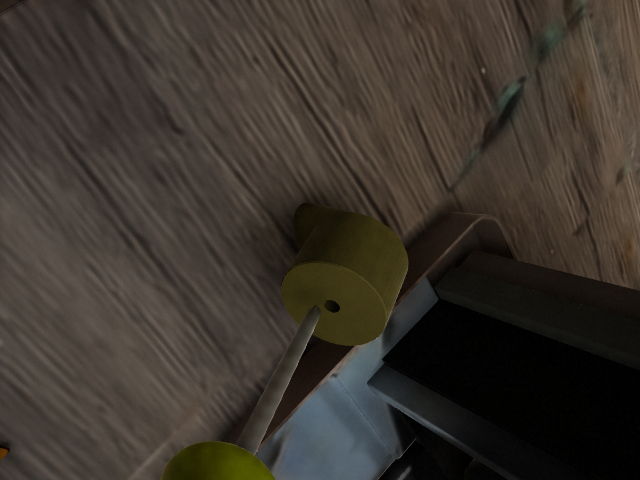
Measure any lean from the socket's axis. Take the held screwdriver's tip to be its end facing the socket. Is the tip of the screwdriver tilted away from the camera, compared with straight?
Yes
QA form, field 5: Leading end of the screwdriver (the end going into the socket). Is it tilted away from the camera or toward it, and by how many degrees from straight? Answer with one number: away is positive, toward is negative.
26°
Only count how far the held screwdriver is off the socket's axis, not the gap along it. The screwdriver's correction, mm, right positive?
4.7 mm
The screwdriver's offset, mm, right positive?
-4.7 mm
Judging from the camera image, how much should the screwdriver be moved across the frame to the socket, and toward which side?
4.7 mm toward the right
